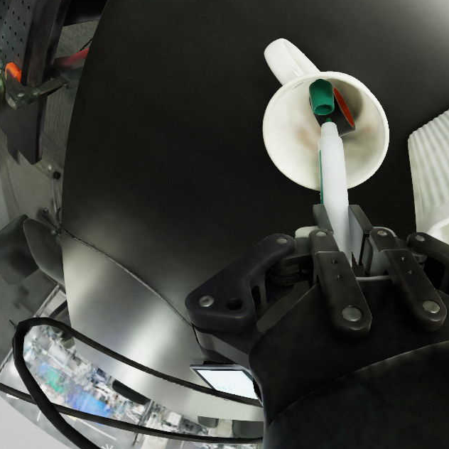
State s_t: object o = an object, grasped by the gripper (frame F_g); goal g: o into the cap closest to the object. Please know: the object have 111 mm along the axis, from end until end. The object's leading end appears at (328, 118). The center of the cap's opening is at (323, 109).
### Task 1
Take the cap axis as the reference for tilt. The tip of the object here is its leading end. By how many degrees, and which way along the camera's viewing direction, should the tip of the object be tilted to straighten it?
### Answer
7.2° toward the camera

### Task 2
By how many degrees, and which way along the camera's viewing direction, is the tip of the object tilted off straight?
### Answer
7.2° away from the camera

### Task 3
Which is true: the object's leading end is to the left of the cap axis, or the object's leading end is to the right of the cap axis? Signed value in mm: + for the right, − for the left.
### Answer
3

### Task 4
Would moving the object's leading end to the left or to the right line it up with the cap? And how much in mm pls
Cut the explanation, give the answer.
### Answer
3 mm left

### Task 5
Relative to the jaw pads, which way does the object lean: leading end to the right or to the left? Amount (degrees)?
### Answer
0.8° right
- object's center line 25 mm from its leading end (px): (330, 145)
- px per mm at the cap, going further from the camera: 0.7
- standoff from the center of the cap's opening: 7 mm
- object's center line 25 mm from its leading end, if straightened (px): (330, 148)
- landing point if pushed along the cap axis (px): (327, 111)
